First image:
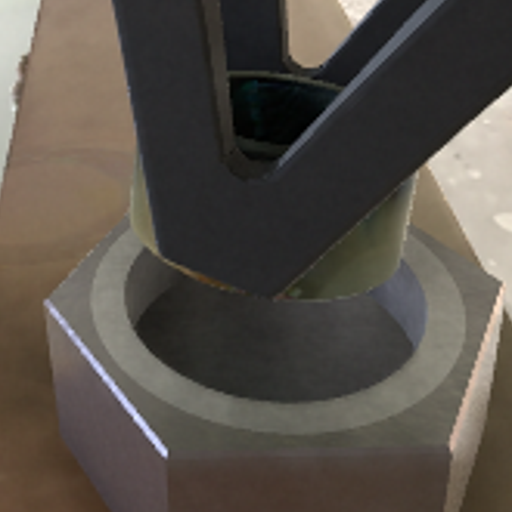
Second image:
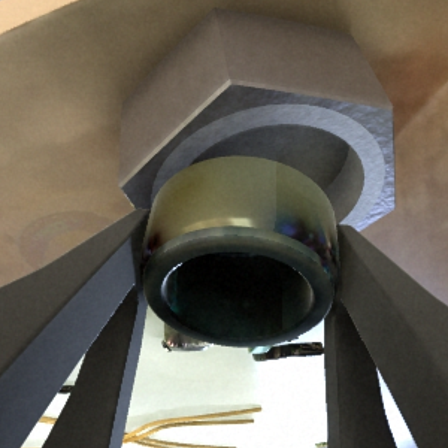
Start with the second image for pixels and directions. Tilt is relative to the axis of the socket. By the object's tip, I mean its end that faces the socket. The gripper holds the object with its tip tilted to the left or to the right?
The tip is tilted to the right.

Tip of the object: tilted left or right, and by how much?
Right by 10°

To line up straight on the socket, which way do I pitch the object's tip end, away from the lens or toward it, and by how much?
Toward the lens, 8°

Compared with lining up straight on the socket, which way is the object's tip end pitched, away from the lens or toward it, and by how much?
Away from the lens, 8°

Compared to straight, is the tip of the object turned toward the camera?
No

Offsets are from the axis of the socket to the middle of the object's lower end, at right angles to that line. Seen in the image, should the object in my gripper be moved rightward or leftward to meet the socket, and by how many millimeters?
Rightward, 6.4 mm

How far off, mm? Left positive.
6.4 mm

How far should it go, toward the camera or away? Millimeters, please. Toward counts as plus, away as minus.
+1.1 mm

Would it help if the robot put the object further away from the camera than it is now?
No

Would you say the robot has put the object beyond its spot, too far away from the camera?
Yes
